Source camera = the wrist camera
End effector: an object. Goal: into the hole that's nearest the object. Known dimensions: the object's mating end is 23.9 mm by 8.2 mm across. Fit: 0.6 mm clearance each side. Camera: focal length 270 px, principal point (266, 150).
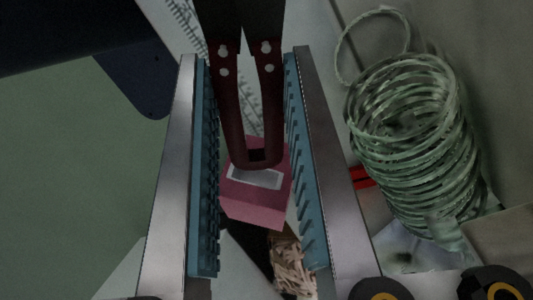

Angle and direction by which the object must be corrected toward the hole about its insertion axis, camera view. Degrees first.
20° clockwise

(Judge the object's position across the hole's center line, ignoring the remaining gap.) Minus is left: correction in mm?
-2.4 mm

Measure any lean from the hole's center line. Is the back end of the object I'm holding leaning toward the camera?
No.

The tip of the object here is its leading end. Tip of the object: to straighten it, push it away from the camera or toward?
Away
